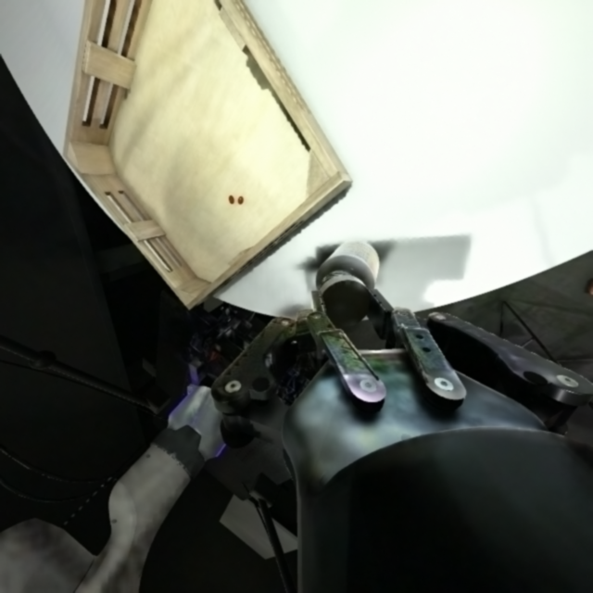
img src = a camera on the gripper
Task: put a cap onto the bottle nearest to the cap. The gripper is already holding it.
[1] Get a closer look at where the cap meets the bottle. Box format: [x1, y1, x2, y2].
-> [300, 230, 400, 330]
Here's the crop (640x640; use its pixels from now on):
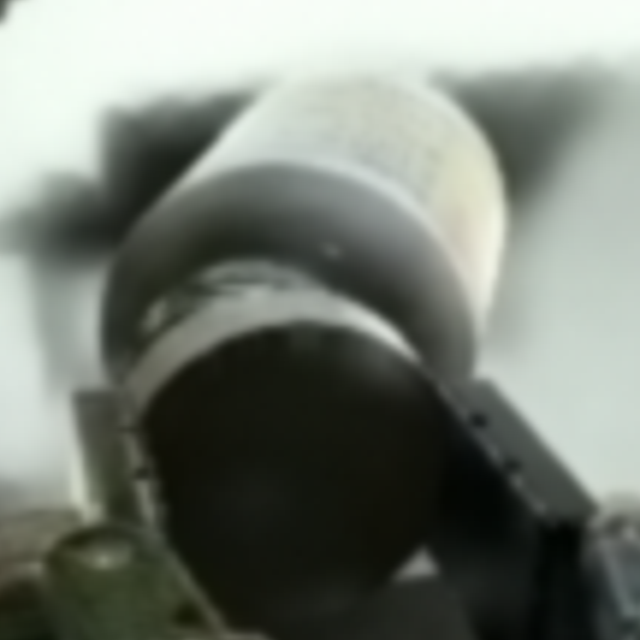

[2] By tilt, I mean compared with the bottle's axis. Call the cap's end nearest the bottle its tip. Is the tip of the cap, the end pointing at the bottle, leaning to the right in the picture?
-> No

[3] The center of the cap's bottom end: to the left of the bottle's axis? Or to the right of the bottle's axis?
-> Right

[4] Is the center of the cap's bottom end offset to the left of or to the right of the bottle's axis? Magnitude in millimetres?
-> Right, 4.7 mm

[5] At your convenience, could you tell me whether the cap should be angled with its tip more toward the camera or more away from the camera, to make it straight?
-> Toward

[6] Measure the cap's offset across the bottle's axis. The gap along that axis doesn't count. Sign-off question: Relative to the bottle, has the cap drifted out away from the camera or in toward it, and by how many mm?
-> In toward the camera, 5.7 mm

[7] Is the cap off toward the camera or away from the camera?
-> toward the camera

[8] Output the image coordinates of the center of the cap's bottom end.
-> (269, 440)

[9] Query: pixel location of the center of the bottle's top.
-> (236, 423)

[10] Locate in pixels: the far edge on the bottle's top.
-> (188, 520)

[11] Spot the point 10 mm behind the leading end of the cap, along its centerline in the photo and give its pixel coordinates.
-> (287, 476)

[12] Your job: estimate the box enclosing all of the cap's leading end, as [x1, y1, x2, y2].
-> [110, 288, 430, 579]

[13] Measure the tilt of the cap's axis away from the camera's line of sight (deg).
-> 28°

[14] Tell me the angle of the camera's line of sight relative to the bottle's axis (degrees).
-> 29°

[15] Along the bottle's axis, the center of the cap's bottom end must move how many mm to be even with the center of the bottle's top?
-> 10.5 mm

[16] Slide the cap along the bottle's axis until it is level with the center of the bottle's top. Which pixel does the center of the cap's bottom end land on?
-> (286, 405)

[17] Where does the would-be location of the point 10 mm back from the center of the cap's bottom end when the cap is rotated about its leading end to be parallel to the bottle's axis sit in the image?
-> (252, 477)

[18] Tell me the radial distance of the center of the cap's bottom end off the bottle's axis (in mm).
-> 7.4 mm
